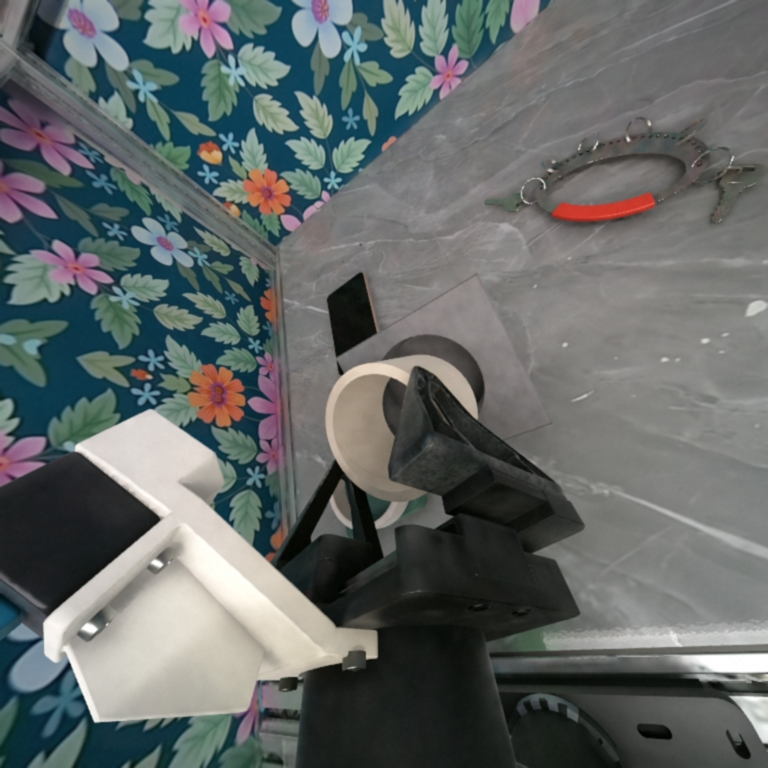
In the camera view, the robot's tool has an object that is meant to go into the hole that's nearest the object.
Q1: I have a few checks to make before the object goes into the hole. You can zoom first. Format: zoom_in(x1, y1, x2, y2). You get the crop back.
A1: zoom_in(250, 290, 520, 560)
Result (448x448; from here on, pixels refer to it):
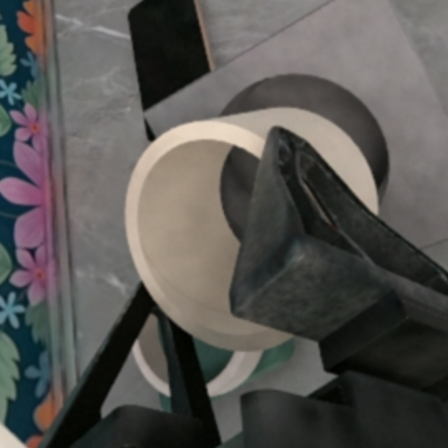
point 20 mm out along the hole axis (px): (284, 177)
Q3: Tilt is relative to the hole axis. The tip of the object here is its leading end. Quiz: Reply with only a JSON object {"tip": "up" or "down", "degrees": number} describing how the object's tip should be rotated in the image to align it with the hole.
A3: {"tip": "up", "degrees": 2}
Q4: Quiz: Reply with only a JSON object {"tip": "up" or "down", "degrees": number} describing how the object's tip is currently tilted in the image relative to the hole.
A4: {"tip": "down", "degrees": 2}
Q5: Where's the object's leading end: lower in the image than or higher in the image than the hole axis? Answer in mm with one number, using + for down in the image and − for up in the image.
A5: 11.8
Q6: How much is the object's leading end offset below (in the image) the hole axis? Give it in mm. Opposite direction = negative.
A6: 11.8
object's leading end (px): (285, 198)
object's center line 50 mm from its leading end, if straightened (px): (255, 242)
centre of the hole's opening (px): (293, 165)
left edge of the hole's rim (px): (207, 158)
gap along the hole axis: 12.1 mm
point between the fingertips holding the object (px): (215, 216)
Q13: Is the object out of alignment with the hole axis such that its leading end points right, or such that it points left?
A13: right
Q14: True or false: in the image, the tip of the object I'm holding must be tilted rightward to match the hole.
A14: False
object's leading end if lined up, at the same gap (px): (287, 172)
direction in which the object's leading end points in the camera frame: [0.52, -0.16, 0.84]
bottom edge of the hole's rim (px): (290, 249)
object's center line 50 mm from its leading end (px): (226, 231)
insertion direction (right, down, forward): [0.33, -0.23, 0.92]
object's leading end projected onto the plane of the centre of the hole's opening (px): (290, 190)
